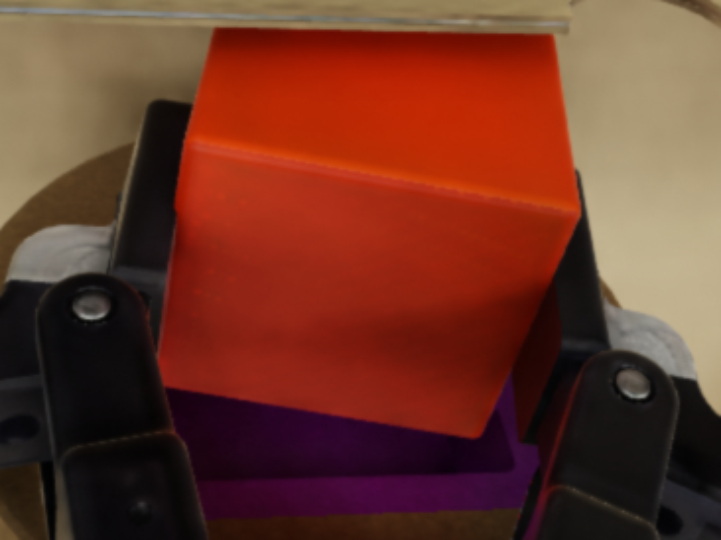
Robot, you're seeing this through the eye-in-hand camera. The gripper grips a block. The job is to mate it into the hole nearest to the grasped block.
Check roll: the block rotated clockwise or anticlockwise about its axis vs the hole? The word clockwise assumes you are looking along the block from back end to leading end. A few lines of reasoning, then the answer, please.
Across its leading end, its midline runs from [176, 260] to [476, 313]
Matched to the hole, that would run from [173, 284] to [472, 289]
So it's rolled about 12° clockwise
So: clockwise
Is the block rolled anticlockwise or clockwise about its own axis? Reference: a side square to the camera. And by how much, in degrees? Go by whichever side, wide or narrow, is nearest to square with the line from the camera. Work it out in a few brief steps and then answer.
Across its leading end, its midline runs from [176, 260] to [476, 313]
Square to the camera, that would run from [180, 246] to [475, 328]
So it's rolled about 7° anticlockwise
So: 7 deg anticlockwise
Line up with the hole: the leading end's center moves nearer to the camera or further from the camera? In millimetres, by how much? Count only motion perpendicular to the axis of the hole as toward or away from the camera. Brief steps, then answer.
Leading end at [327, 287], hole at [319, 333]
Gap along the axis ≈ 5.5 mm
Pushed straight in, it lands at [322, 310]
Its miss has a component of 23.5 px further from the camera
Scale that way ≈ 4.34 px/mm
Offset = 23.5 / 4.34 = 5.4 mm
So: 5.4 mm nearer
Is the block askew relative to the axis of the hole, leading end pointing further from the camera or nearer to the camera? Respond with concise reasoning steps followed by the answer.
If it were straight, the block would be seen about 46° from end-on
It's seen about 43° from end-on
Its back end leans 46 - 43 = 3° nearer to the camera, so its leading end points further from the camera
So: further
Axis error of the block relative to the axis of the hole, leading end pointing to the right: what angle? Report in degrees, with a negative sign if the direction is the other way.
-1
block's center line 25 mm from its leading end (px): [356, 179]
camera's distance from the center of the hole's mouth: 20.1 cm
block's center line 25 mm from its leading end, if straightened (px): [354, 173]
